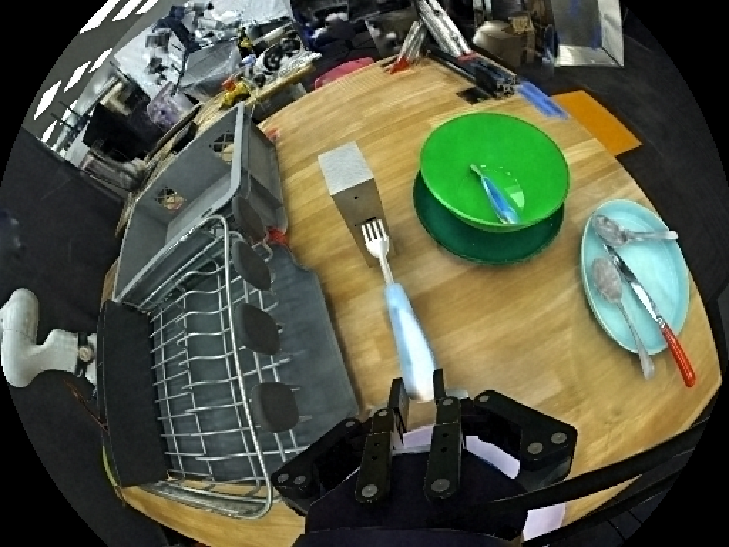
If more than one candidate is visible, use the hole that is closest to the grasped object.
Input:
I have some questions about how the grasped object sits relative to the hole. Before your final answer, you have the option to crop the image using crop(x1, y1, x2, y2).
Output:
crop(310, 180, 460, 330)
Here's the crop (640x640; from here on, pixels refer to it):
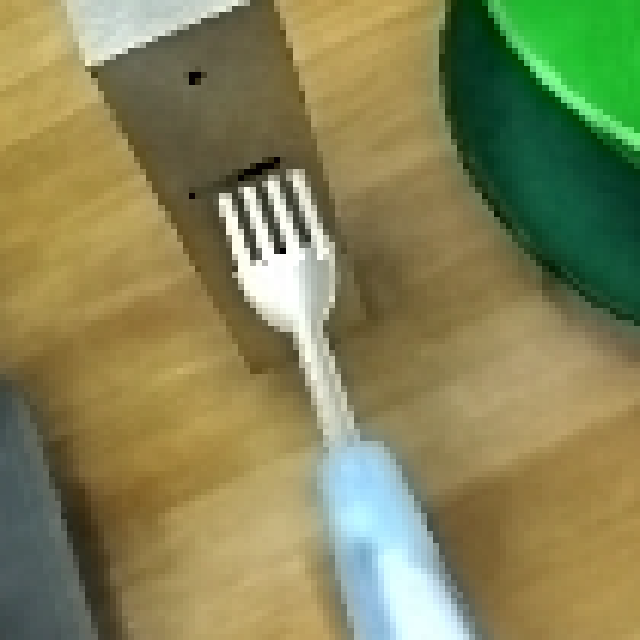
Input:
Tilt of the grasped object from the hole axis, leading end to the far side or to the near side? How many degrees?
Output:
near side, 5.0 degrees
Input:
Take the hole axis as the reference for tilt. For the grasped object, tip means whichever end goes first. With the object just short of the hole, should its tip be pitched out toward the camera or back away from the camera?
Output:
Back away from the camera
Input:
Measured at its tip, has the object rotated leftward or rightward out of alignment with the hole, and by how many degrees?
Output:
Rightward, 4.0°
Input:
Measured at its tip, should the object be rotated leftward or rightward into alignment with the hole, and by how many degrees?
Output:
Leftward, 4.0°
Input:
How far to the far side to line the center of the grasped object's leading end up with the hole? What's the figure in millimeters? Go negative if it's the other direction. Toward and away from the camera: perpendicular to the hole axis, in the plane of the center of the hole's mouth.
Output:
+7.5
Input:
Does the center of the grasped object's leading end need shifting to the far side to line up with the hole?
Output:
yes
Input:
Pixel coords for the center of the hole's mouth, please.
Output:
(235, 178)
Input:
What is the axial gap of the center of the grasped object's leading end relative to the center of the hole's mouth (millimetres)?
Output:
8.5 mm
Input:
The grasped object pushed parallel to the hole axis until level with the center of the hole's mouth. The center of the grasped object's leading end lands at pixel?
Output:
(244, 150)
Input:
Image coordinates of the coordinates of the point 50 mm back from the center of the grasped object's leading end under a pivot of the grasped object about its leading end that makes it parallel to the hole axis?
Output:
(353, 403)
